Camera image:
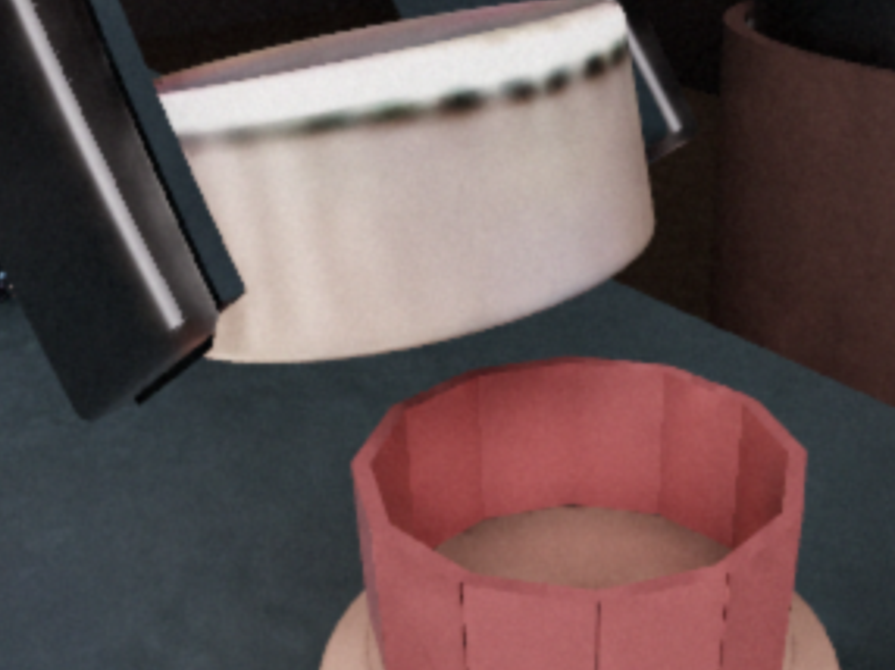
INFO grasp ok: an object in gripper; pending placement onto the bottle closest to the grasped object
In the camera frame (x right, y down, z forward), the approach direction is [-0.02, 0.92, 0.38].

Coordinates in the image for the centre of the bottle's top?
(580, 459)
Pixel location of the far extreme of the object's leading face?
(422, 214)
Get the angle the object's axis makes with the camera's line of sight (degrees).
75 deg
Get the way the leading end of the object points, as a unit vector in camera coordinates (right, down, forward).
[0.15, 0.95, 0.29]
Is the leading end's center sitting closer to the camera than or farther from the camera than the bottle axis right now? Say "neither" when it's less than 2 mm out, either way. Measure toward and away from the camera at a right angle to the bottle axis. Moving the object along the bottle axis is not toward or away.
Farther
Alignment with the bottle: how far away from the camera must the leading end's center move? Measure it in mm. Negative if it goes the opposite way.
-11.2
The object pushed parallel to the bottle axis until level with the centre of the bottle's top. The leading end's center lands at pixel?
(412, 394)
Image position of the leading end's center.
(405, 272)
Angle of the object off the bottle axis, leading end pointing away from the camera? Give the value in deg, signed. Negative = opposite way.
-7
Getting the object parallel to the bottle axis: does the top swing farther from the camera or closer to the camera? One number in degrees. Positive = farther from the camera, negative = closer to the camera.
-7
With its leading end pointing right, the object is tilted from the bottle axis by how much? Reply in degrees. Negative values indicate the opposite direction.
9
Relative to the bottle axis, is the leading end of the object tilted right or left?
Right
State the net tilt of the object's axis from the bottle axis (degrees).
11 deg
